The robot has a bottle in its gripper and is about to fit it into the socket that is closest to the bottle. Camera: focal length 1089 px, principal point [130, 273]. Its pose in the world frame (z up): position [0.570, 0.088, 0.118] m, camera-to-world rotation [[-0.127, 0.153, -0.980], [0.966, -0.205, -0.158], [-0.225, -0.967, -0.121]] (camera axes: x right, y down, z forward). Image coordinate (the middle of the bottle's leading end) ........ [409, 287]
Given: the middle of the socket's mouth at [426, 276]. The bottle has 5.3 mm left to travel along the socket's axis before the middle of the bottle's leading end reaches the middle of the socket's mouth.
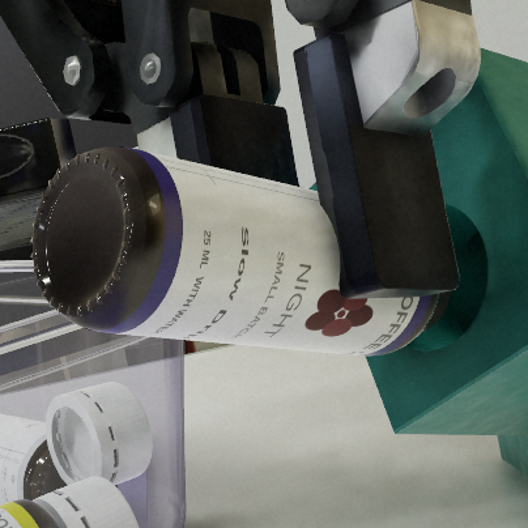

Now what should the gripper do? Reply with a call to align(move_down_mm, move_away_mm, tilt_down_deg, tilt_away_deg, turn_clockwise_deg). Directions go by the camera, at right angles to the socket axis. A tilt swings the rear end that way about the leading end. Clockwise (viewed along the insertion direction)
align(-2.2, 1.4, 1, 7, 0)
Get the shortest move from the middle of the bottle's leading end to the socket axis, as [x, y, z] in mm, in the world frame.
[-1.4, -0.2, 2.2]
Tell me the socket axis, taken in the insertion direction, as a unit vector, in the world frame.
[-0.63, 0.70, -0.34]
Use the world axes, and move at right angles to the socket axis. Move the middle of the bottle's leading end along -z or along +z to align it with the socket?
+z
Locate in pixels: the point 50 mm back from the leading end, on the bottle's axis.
[193, 252]
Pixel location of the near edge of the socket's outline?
[487, 283]
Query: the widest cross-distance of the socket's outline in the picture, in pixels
149 px
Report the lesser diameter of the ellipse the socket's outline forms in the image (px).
115 px
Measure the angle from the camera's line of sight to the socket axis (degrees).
41.8°
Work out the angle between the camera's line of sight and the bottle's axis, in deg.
36.0°
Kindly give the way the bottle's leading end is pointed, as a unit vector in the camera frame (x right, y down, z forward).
[0.76, 0.10, 0.64]
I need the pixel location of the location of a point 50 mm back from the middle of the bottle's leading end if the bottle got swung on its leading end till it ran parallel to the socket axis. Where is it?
[166, 258]
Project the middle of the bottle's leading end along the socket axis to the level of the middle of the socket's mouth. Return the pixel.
[431, 289]
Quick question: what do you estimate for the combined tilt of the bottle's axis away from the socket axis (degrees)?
6.7°
